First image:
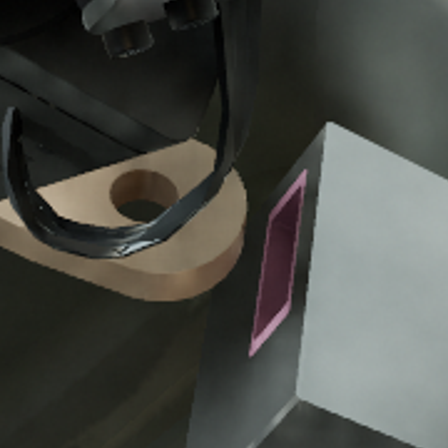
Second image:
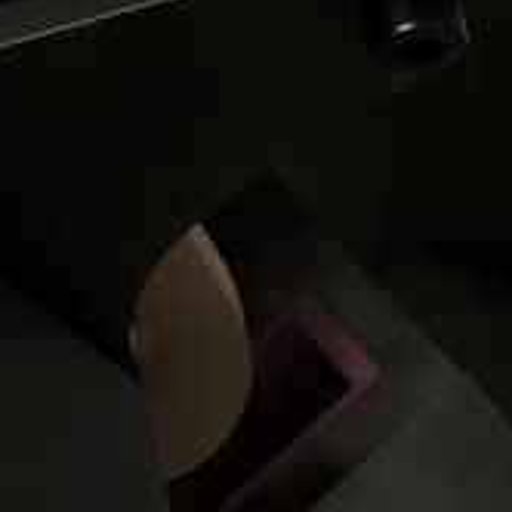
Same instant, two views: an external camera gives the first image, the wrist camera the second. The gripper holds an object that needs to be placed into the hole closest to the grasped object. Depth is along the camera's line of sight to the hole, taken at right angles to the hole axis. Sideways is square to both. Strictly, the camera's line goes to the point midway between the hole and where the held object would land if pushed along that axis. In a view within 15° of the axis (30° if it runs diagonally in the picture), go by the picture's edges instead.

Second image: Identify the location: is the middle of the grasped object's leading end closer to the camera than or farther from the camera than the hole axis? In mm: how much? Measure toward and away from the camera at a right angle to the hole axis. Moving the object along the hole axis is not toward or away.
2.9 mm closer

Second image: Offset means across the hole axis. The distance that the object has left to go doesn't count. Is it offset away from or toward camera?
Toward

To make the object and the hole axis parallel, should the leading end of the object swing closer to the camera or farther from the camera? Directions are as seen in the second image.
Farther

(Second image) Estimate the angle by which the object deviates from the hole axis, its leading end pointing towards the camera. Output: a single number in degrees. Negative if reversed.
19

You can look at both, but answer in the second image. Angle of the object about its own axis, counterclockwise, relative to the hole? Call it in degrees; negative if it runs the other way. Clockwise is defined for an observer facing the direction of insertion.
-16

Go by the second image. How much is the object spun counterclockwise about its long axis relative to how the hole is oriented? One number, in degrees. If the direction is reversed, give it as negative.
-16

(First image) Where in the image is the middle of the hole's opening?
[278, 260]

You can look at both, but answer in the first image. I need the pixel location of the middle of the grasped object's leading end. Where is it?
[241, 241]

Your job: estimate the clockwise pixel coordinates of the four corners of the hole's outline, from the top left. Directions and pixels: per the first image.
[302, 182], [287, 302], [254, 341], [271, 221]

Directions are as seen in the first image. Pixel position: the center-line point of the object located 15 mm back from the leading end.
[133, 207]

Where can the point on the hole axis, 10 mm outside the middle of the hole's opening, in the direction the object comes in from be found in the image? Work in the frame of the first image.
[213, 231]

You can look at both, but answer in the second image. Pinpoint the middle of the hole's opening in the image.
[219, 443]

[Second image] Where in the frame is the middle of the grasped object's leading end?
[172, 452]

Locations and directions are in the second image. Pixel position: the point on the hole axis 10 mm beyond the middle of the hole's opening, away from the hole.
[164, 385]

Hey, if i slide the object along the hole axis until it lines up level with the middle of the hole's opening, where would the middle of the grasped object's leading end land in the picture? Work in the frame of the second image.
[211, 493]

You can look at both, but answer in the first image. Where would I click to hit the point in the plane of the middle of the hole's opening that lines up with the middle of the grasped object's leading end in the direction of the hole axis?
[287, 262]

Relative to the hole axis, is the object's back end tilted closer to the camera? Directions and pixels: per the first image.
No
